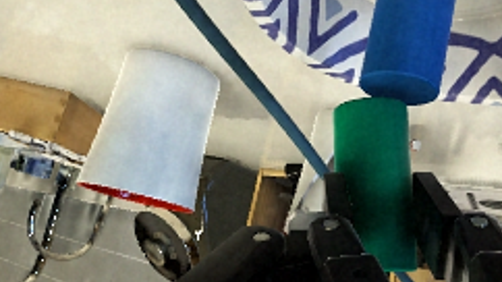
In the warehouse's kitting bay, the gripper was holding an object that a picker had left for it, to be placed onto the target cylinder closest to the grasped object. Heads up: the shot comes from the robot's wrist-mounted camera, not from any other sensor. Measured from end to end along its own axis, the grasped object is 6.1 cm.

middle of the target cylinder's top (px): (397, 91)
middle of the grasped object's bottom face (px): (369, 109)
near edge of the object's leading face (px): (371, 95)
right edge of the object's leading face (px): (407, 107)
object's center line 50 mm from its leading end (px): (375, 241)
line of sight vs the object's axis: 71°
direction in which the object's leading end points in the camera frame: [-0.02, -0.98, 0.21]
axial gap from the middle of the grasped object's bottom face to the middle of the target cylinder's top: 6 mm
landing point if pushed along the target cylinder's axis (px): (372, 95)
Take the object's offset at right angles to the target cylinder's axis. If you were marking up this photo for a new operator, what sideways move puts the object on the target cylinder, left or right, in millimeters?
Right, 9 mm
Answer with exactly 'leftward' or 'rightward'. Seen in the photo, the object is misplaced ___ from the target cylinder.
leftward
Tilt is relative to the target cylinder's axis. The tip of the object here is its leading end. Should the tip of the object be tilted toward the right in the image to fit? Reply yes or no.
yes
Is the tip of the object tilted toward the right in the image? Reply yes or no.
no
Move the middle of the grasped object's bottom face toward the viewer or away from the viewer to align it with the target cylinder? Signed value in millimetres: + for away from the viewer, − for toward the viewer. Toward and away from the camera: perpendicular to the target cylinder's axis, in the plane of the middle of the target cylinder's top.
-8
